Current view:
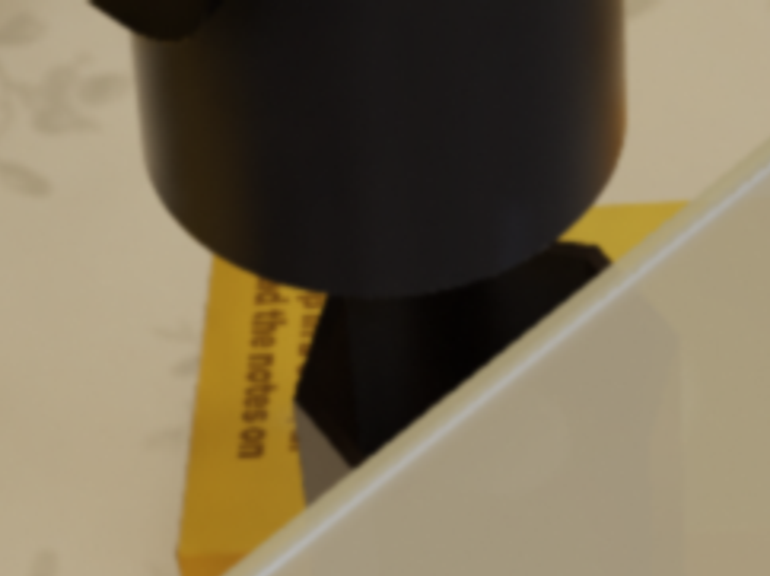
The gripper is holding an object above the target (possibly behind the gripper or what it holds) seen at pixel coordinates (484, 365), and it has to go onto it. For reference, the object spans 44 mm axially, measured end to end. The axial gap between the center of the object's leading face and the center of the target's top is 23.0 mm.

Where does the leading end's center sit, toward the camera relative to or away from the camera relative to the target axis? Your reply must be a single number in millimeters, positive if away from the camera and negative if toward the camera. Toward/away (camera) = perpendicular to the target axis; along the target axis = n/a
+3
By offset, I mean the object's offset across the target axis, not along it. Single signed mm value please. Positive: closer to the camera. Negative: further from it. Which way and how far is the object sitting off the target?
-3
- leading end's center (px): x=383, y=121
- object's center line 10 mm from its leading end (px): x=376, y=18
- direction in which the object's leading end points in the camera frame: [0.06, 0.62, 0.79]
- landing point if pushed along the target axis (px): x=402, y=340
